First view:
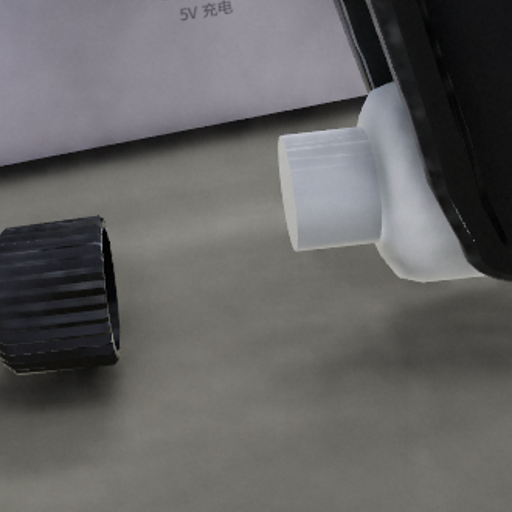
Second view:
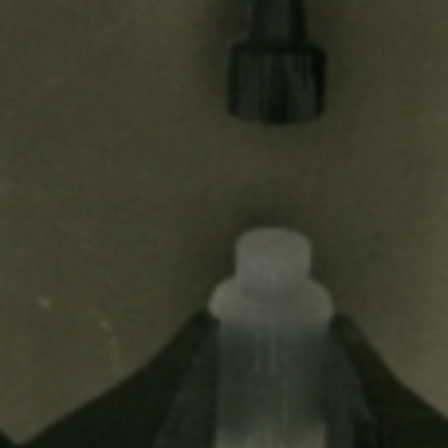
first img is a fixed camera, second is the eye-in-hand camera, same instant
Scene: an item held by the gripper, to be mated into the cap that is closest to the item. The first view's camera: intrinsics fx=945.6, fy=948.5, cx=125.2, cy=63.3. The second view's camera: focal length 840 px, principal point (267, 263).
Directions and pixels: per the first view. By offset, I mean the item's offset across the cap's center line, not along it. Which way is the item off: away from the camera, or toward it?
toward

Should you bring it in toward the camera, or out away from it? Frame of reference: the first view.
Out away from it

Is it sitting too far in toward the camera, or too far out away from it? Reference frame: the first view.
Too far in toward the camera

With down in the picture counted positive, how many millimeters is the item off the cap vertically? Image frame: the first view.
-7.3 mm
